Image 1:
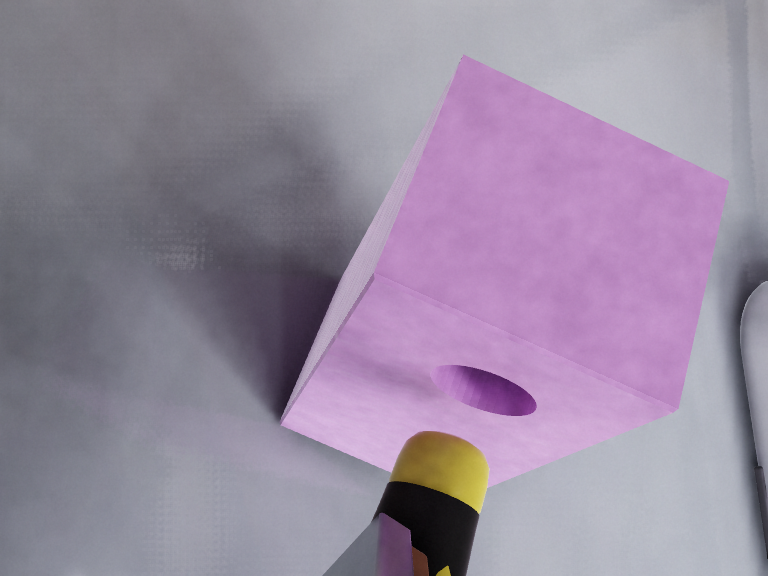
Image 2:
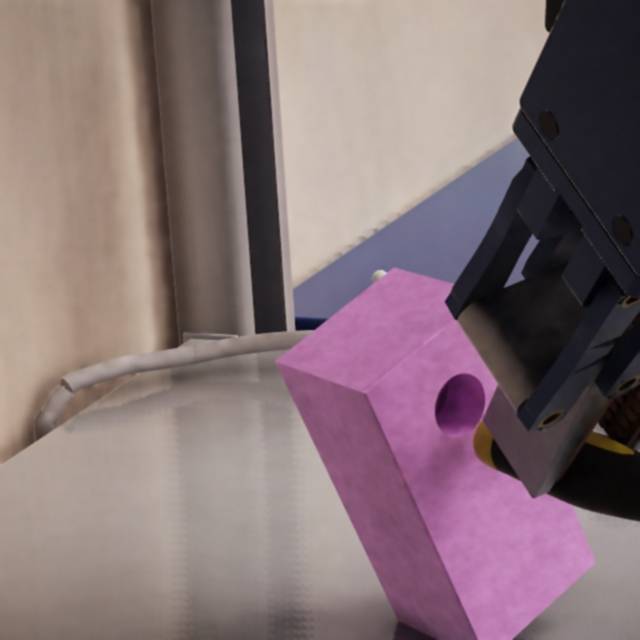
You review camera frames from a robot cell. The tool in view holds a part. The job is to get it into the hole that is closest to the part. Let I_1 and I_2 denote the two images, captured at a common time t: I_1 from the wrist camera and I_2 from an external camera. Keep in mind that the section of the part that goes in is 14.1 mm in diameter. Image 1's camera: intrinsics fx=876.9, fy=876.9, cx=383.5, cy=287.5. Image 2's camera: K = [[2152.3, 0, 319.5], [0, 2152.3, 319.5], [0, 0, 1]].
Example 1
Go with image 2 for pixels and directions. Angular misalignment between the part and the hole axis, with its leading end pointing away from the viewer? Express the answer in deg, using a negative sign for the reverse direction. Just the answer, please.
-0.2
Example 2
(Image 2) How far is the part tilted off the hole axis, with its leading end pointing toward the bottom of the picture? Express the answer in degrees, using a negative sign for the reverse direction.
+0.6
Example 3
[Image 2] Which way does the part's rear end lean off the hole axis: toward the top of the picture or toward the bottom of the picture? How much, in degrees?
Up, 0.6°
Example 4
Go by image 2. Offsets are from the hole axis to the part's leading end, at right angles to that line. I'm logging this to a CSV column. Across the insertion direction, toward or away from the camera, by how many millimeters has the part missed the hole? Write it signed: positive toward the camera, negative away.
-6
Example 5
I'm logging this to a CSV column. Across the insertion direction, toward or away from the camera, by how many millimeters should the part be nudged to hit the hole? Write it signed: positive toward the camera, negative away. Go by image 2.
6
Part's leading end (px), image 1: [452, 439]
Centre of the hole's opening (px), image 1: [482, 391]
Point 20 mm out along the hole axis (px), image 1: [437, 528]
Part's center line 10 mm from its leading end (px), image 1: [431, 505]
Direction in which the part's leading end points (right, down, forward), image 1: [0.33, -0.85, 0.41]
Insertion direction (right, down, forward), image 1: [0.34, -0.85, 0.41]
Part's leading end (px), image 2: [486, 436]
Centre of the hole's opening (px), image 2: [460, 405]
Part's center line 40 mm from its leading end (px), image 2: [606, 476]
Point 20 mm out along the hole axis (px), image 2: [516, 424]
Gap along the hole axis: 6 mm
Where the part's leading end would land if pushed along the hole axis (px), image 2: [470, 430]
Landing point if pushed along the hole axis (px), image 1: [464, 403]
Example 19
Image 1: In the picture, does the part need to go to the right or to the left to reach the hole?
It needs to go to the right.
